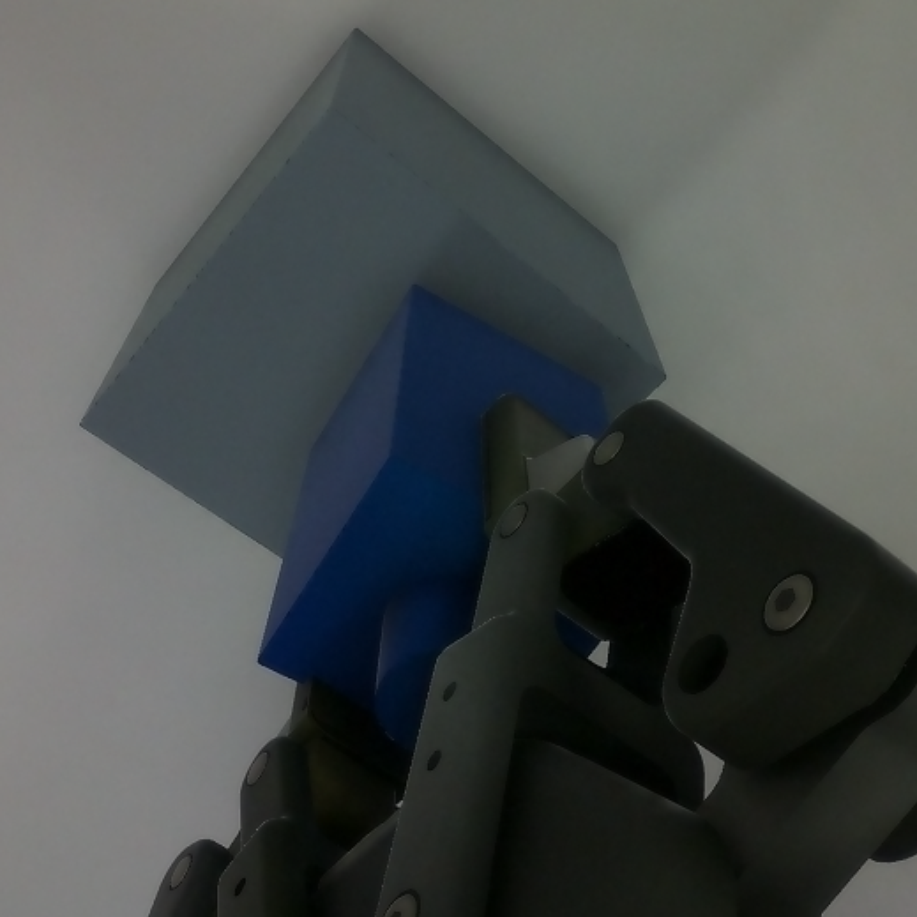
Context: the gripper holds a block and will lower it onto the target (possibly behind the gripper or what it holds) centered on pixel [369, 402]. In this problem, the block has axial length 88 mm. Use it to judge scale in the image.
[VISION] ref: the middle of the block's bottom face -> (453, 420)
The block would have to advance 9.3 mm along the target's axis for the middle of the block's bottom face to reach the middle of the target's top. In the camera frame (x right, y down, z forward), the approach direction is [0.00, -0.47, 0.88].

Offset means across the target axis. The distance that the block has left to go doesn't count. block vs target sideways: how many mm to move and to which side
18 mm, left
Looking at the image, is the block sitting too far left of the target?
No
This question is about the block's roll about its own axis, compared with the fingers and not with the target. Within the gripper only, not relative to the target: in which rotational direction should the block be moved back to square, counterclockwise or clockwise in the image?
Clockwise
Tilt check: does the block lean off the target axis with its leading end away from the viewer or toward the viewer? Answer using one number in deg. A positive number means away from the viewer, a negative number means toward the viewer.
1
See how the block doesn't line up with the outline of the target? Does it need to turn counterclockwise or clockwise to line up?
clockwise
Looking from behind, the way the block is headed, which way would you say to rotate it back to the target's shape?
Clockwise.
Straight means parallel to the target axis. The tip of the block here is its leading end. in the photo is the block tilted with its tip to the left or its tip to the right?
right
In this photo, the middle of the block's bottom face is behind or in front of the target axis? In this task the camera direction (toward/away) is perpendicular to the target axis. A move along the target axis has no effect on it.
in front
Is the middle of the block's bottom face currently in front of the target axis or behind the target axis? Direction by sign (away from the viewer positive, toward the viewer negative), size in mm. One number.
-1
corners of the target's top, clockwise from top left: (330, 103), (670, 377), (401, 638), (76, 425)
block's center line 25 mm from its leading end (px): (451, 481)
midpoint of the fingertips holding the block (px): (451, 525)
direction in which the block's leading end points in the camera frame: [0.03, -0.45, 0.89]
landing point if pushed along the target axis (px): (452, 399)
